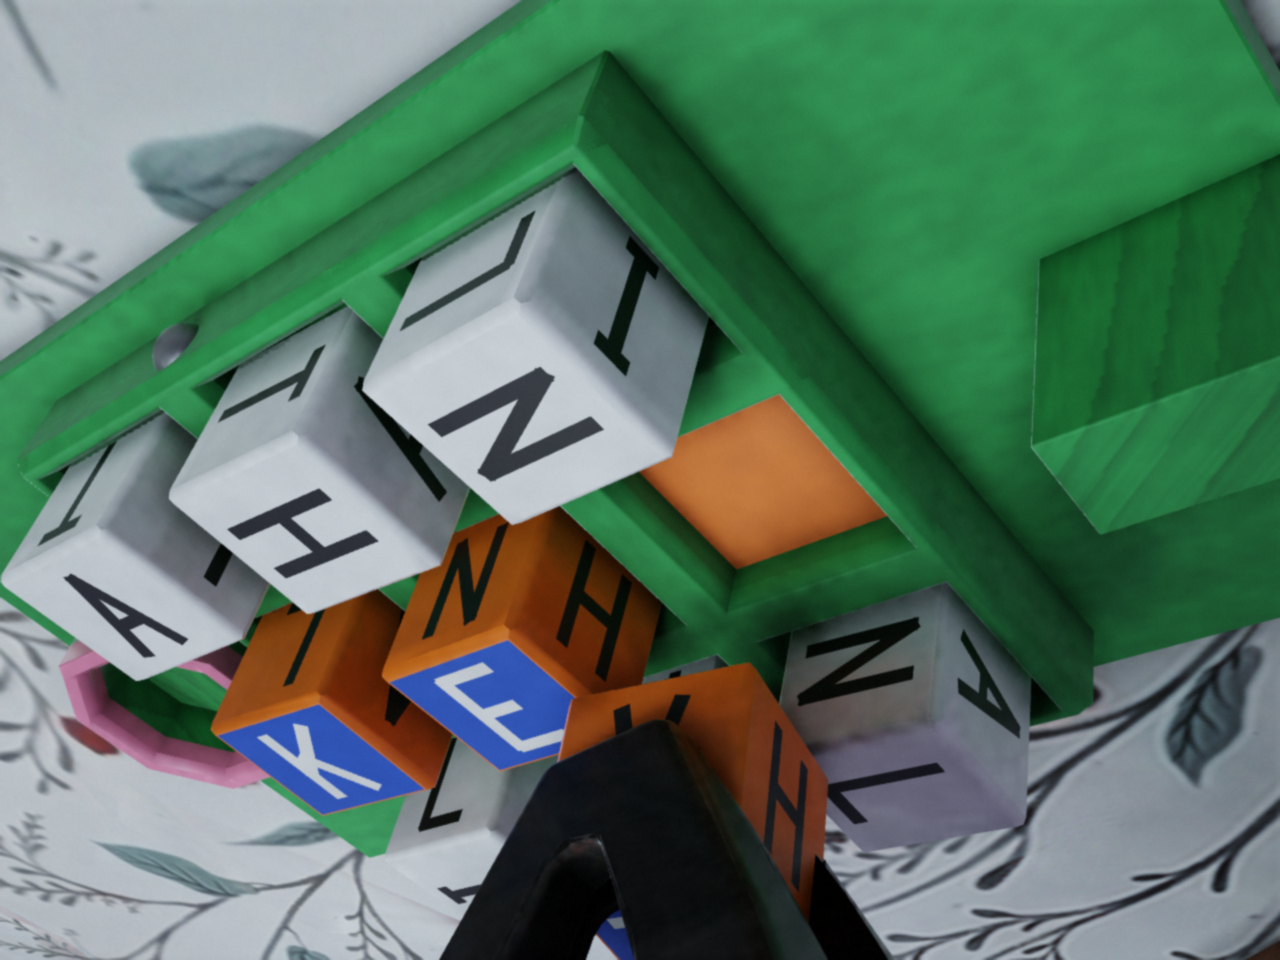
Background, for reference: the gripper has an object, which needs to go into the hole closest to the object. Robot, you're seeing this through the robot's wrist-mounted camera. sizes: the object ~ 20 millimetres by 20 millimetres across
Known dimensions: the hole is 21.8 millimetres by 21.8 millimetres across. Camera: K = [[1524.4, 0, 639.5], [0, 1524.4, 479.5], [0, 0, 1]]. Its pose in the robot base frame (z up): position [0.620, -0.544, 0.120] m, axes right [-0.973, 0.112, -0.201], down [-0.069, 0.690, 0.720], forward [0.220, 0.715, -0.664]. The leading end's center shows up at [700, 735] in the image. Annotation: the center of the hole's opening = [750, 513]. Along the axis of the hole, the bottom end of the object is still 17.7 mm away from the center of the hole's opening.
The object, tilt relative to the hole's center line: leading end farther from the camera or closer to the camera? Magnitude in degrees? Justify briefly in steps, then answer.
Leading end at [700, 735]
10 mm back along its center line: [689, 820]
If it were straight, that would be at [682, 823]
The difference has a component of 3.3 px closer to the camera
At about 5.35 px/mm, that's 3.3 / 5.35 = 0.6 mm
Its tail end leans asin(0.6 / 10) = 3° that way, so its leading end points farther from the camera
So: Farther, 3°

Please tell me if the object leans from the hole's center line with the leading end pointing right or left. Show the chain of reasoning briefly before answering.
Leading end at [700, 735]
10 mm back along its center line: [689, 820]
If it were straight, that would be at [682, 823]
The difference has a component of 6.2 px right
At about 10.58 px/mm, that's 6.2 / 10.58 = 0.6 mm
Its tail end leans asin(0.6 / 10) = 3° that way, so its leading end points left
So: Left

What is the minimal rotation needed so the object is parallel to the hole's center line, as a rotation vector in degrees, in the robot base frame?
[-3, 4, 0]

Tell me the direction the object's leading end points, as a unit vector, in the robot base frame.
[0.07, 0.05, -1.00]

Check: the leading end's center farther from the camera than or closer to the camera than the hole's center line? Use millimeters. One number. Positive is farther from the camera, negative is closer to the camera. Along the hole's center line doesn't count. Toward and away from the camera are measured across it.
14.1

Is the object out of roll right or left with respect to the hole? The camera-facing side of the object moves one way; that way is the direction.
Right

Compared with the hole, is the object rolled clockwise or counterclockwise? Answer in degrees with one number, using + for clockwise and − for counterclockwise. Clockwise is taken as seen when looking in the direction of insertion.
12

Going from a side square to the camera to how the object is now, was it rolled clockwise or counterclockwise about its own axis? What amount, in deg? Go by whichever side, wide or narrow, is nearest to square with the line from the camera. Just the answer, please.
Counterclockwise, 30°

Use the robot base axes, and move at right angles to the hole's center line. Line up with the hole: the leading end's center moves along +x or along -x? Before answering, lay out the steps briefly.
Move right ≈ 0.3 mm, along [-0.98, 0.20, 0.00]
Move farther from the camera ≈ -14.1 mm, along [0.20, 0.98, 0.00]
x: 0.3 × -0.98 + -14.1 × 0.2 = -3.1 mm
So: -x

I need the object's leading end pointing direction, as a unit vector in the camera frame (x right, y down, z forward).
[0.14, -0.69, 0.71]

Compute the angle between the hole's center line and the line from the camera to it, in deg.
49°

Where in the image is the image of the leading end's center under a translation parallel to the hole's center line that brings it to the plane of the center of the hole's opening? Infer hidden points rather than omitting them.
[729, 597]
